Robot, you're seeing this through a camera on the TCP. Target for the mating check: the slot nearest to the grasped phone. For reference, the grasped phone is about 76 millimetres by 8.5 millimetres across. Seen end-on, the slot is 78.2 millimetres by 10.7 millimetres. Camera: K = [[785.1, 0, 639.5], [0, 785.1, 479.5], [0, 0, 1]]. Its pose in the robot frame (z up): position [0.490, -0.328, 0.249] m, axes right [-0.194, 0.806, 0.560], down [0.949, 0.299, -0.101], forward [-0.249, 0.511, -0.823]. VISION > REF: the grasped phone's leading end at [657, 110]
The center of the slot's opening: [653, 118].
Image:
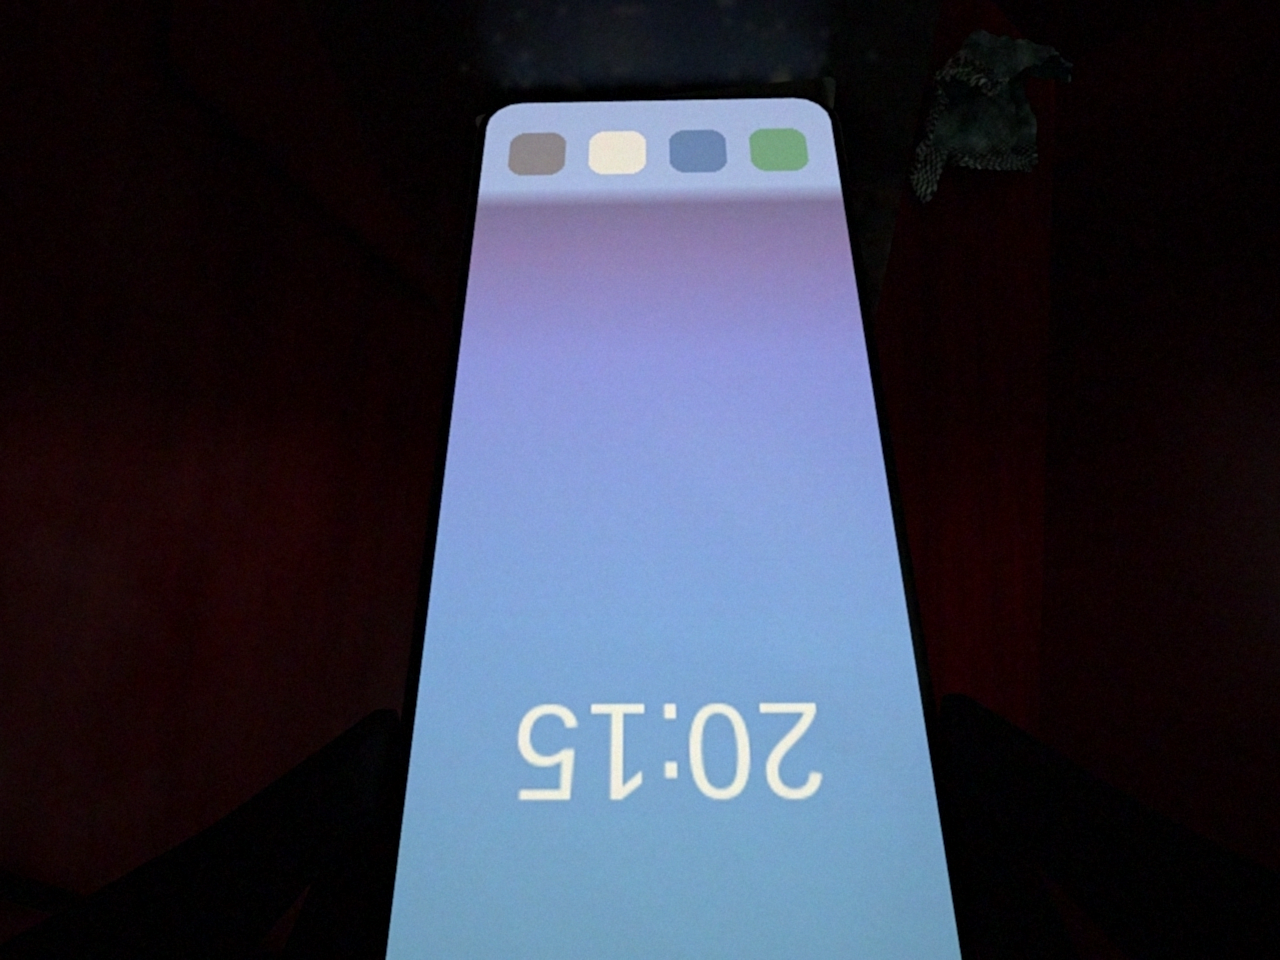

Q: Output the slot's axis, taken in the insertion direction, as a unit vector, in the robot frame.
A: [-0.94, 0.00, -0.34]
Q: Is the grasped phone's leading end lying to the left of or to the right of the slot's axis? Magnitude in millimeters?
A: 0.9 mm right
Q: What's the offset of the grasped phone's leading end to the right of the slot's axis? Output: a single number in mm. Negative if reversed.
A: 0.9
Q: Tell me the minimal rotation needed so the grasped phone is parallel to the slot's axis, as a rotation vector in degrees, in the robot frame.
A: [1, -4, -2]
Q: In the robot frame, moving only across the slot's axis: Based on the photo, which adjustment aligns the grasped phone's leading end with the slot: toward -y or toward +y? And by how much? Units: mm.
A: 0.8 mm +y
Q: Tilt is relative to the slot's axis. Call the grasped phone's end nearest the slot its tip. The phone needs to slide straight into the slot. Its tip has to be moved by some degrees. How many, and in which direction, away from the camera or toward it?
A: 4.7 degrees, away from the camera.
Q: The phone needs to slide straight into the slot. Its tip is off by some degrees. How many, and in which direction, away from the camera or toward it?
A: 4.7 degrees, toward the camera.
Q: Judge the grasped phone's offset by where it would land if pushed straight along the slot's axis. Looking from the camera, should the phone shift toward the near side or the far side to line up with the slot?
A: Far side
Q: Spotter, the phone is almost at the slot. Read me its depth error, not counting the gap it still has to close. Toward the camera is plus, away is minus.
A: +2.4 mm
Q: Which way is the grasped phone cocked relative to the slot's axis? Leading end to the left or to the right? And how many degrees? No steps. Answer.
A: 0.6 degrees right
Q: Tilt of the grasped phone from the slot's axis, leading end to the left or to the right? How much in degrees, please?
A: 0.6 degrees right
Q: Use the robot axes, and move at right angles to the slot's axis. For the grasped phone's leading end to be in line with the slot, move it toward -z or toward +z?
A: -z
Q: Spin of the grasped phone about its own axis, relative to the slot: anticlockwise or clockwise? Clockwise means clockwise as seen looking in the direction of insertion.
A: clockwise
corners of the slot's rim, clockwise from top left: [473, 115], [836, 75], [831, 121], [486, 157]
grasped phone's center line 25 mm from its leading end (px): [658, 195]
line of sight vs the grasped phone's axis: 38.6 degrees
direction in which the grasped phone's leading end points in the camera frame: [0.00, -0.90, 0.44]
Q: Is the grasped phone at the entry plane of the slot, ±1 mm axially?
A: yes
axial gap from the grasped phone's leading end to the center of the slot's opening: 0.7 mm
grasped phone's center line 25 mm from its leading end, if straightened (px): [659, 187]
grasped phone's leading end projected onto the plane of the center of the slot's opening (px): [657, 108]
